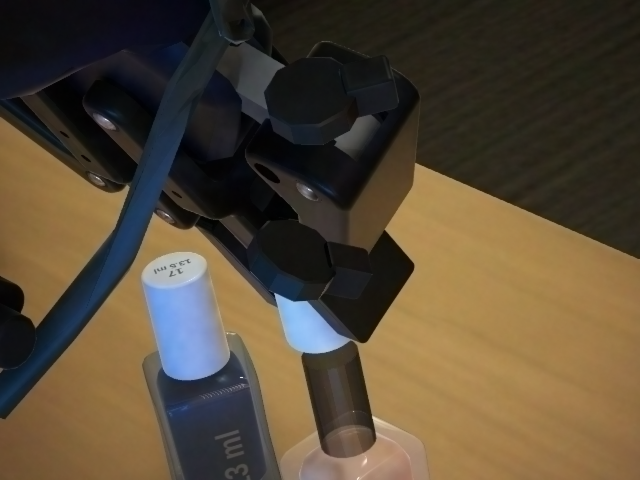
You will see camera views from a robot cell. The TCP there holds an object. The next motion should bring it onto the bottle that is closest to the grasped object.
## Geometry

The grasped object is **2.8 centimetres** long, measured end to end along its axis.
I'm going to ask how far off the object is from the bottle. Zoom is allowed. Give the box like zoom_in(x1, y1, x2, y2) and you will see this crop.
zoom_in(270, 270, 390, 390)
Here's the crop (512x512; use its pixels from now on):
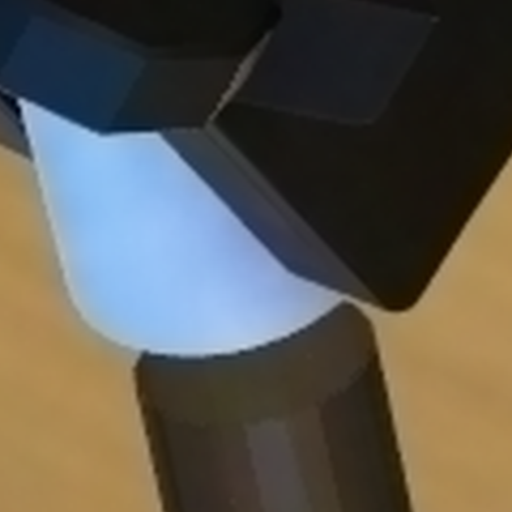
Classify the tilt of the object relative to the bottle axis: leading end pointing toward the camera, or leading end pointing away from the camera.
Away
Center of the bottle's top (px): [254, 355]
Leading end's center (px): [225, 251]
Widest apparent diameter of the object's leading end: 324 px
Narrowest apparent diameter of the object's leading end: 202 px
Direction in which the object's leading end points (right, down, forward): [0.20, 0.77, 0.60]
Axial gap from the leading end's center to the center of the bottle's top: 7 mm
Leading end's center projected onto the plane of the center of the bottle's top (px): [249, 360]
